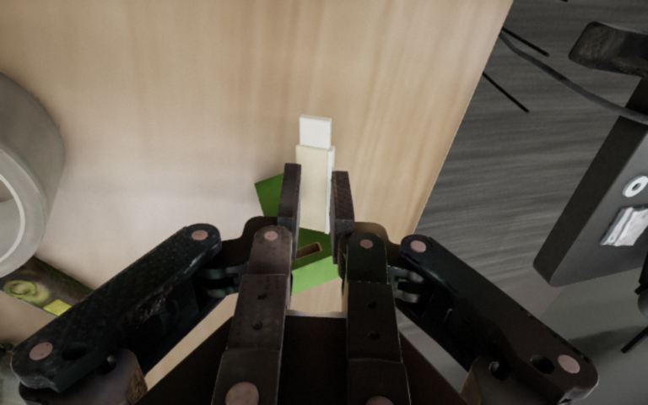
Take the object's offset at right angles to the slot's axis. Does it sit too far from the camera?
No.
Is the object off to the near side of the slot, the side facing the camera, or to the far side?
near
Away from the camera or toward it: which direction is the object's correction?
Away from the camera.
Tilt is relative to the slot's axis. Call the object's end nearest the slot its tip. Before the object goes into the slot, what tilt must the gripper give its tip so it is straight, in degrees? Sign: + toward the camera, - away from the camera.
-2.1°
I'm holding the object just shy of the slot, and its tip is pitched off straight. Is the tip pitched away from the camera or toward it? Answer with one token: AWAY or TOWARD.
TOWARD
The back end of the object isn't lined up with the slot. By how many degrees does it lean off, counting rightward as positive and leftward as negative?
+13.4°
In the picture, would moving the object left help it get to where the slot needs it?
Yes
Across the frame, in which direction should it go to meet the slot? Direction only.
left
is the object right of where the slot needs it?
yes
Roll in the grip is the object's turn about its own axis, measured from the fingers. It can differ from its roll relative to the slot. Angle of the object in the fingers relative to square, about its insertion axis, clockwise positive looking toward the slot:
+14.8°
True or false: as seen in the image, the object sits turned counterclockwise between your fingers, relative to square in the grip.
False
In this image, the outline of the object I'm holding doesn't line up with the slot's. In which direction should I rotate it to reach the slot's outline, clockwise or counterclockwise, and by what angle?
Counterclockwise, 32.5°.
